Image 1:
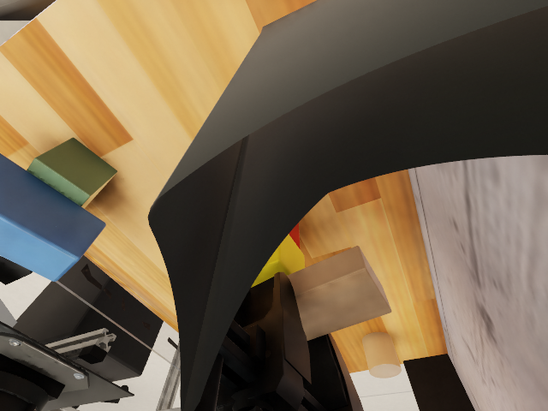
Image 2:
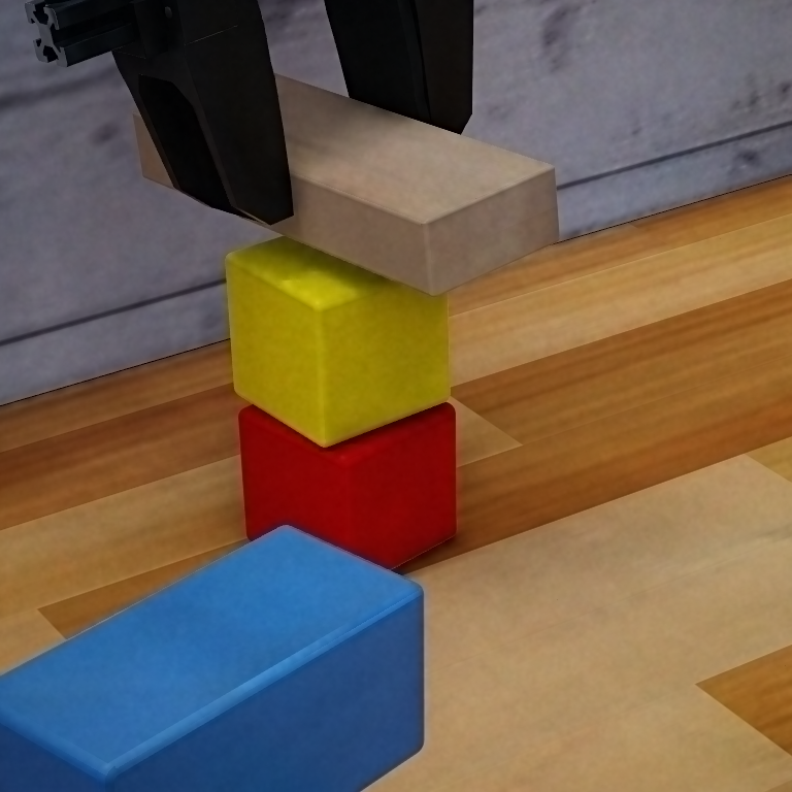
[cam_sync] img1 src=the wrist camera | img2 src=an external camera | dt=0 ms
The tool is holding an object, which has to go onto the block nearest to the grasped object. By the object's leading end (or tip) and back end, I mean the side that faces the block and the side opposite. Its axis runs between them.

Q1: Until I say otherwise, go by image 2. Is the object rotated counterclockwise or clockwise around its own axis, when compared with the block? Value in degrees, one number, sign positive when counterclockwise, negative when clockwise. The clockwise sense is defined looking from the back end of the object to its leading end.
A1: 1

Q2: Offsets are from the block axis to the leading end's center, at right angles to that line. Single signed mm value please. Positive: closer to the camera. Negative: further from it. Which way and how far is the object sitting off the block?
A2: -8.6

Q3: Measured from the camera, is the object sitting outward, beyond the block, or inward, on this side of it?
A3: Outward

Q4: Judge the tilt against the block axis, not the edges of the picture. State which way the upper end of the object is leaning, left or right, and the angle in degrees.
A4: Left, 5 degrees

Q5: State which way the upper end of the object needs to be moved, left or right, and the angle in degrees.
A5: Right, 5 degrees

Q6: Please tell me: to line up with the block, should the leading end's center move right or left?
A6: left

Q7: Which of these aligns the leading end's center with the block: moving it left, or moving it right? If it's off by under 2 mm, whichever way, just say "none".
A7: none
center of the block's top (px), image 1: (268, 288)
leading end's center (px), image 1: (284, 300)
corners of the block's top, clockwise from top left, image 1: (226, 280), (278, 260), (308, 295), (259, 311)
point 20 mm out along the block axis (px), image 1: (265, 325)
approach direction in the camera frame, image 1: [0.04, -0.57, 0.82]
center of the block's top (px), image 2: (335, 255)
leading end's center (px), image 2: (340, 208)
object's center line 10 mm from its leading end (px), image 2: (332, 157)
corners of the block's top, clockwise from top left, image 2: (220, 252), (351, 209), (451, 258), (317, 305)
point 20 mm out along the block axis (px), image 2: (329, 152)
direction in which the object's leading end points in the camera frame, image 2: [0.12, 0.88, 0.45]
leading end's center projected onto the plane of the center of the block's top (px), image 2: (341, 236)
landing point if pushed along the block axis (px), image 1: (284, 291)
